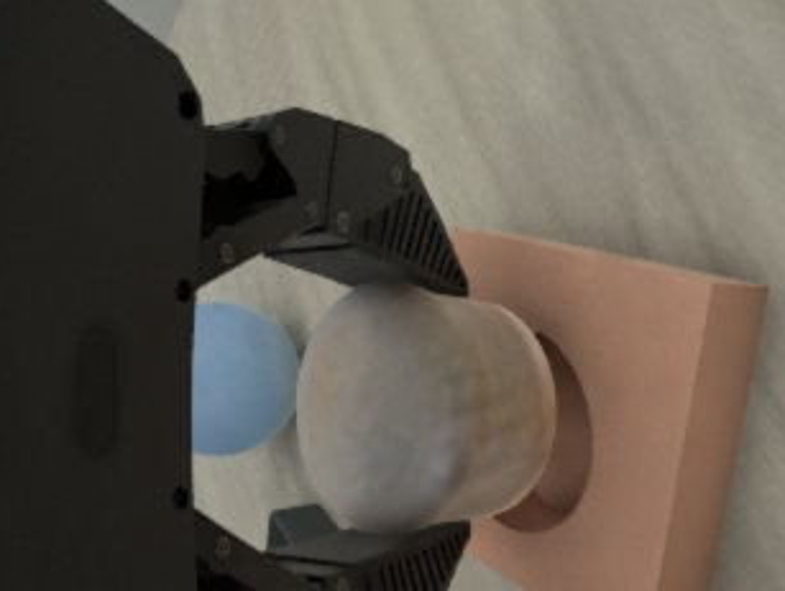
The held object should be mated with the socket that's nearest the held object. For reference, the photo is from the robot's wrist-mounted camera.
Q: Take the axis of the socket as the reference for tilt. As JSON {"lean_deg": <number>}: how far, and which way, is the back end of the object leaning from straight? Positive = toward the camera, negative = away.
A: {"lean_deg": 9}

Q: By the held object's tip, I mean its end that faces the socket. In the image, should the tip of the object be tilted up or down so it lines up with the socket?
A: up

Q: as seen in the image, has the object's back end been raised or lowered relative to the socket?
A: it's been raised.

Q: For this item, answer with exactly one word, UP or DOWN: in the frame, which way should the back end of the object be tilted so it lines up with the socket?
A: DOWN

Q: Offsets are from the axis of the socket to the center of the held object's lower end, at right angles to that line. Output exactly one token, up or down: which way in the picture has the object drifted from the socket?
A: up

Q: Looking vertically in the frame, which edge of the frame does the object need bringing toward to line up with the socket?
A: The bottom edge
